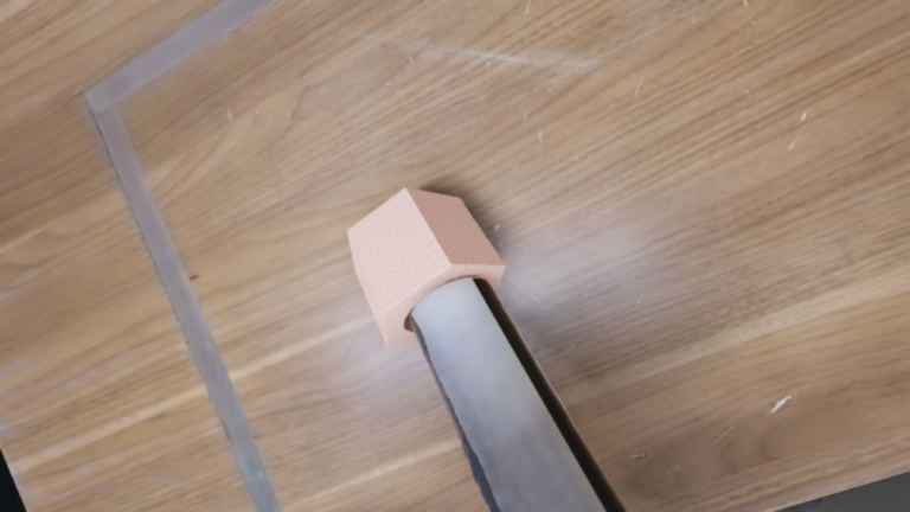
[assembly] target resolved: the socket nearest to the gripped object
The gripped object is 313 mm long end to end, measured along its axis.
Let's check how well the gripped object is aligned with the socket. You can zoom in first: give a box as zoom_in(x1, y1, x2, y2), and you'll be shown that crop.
zoom_in(320, 112, 720, 512)
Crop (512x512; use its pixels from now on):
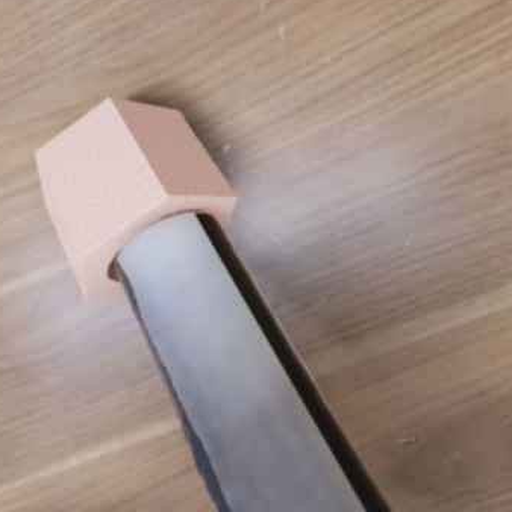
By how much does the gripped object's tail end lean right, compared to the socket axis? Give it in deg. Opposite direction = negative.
-2
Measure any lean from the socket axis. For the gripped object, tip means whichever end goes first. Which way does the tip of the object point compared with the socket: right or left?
Right
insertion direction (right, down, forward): [-0.45, -0.74, 0.51]
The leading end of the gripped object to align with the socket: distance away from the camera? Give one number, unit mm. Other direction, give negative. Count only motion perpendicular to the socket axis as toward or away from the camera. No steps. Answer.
7
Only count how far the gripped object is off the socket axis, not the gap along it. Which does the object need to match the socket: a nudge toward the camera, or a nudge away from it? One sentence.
It needs a nudge away from the camera.
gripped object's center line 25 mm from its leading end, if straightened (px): (194, 295)
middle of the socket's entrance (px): (160, 250)
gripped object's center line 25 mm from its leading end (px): (193, 295)
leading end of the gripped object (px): (166, 243)
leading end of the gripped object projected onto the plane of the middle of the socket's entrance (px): (164, 240)
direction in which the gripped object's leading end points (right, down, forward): [-0.42, -0.75, 0.51]
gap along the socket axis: 2 mm
